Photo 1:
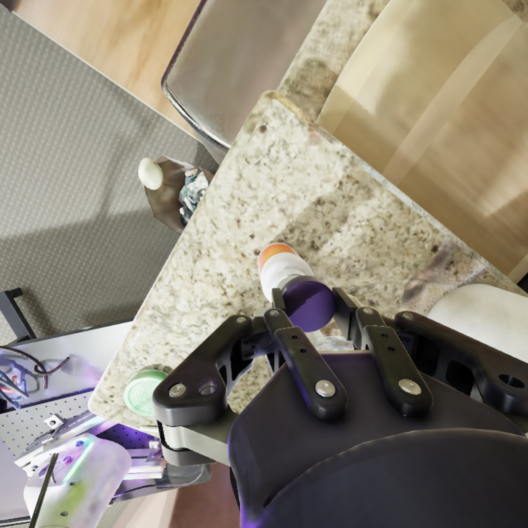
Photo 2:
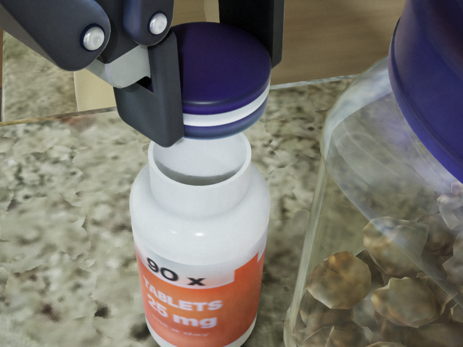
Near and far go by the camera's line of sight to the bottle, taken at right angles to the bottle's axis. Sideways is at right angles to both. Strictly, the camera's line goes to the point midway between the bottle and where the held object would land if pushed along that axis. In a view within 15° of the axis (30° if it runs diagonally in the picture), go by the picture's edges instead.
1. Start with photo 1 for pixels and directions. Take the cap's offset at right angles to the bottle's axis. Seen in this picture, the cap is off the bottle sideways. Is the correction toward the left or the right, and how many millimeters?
Toward the left, 5.0 mm
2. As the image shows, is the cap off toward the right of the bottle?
Yes
